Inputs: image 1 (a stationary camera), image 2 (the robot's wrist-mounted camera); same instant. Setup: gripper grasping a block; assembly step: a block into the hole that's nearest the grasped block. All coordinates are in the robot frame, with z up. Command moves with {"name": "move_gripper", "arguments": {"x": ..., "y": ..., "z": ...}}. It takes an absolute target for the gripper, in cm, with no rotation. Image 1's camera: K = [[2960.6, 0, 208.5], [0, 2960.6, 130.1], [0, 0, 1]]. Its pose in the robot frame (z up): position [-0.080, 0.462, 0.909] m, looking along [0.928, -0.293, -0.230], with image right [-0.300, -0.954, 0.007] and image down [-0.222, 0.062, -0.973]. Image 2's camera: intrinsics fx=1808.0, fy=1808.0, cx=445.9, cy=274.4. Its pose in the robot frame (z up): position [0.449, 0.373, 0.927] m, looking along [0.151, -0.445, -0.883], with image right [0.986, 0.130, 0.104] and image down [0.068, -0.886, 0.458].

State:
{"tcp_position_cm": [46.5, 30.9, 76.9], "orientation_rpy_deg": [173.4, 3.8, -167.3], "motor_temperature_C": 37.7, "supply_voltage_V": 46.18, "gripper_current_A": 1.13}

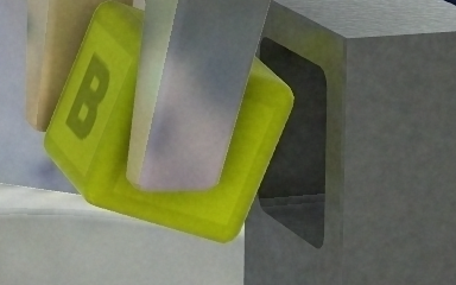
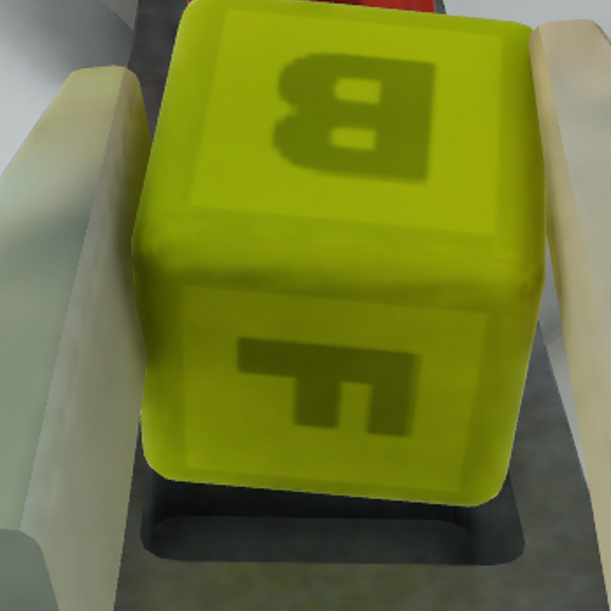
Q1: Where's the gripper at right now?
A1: [46.5, 30.9, 76.9]

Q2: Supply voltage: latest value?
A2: 46.18 V

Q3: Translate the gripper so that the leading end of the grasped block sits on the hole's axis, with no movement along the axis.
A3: {"name": "move_gripper", "arguments": {"x": 46.5, "y": 30.9, "z": 76.9}}
